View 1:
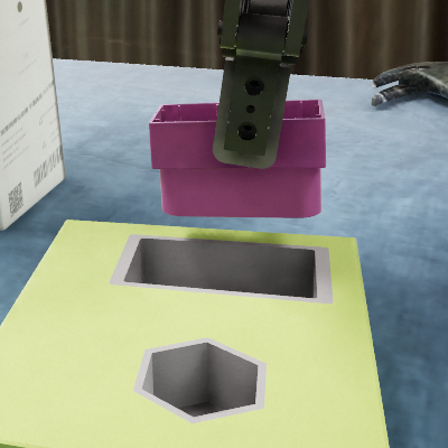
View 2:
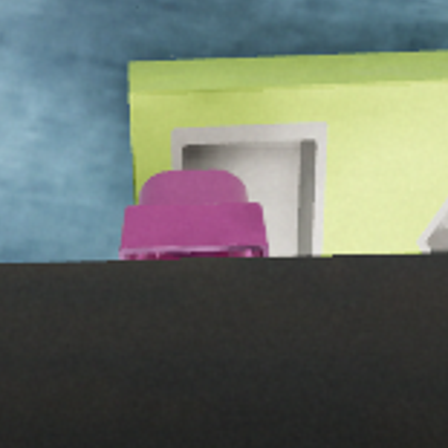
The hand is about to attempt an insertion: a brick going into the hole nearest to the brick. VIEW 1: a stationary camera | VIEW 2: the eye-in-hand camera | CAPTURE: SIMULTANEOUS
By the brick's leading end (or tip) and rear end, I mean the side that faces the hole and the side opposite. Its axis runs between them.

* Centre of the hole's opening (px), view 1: [220, 265]
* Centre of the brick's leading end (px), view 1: [240, 204]
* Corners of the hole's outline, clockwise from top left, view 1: [140, 237], [314, 249], [317, 298], [123, 281]
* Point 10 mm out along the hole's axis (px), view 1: [220, 241]
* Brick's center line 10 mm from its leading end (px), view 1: [239, 180]
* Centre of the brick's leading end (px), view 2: [195, 269]
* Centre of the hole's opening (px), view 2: [248, 251]
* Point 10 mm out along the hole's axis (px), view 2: [253, 269]
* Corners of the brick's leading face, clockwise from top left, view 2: [137, 170], [248, 167], [247, 357], [147, 360]
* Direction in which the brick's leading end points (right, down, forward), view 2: [-0.03, -0.40, 0.91]
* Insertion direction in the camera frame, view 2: [-0.09, -0.36, 0.93]
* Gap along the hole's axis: 18.1 mm
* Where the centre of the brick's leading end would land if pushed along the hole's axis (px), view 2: [190, 235]
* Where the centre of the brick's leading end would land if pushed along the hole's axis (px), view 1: [240, 246]
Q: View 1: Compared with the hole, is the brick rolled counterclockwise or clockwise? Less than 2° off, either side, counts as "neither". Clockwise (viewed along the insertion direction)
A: neither
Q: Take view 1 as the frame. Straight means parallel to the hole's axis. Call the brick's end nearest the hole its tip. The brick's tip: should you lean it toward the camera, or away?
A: away
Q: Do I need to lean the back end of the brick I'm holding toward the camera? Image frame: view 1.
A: Yes.
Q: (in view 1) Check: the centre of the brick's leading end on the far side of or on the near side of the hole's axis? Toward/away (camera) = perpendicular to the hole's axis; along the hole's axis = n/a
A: Far side
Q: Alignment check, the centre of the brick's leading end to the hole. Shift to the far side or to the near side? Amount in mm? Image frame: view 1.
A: 16.3 mm to the near side
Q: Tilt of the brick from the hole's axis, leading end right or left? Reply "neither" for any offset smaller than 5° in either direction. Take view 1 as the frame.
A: neither
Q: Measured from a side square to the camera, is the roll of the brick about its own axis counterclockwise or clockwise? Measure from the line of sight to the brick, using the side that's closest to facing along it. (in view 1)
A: Clockwise
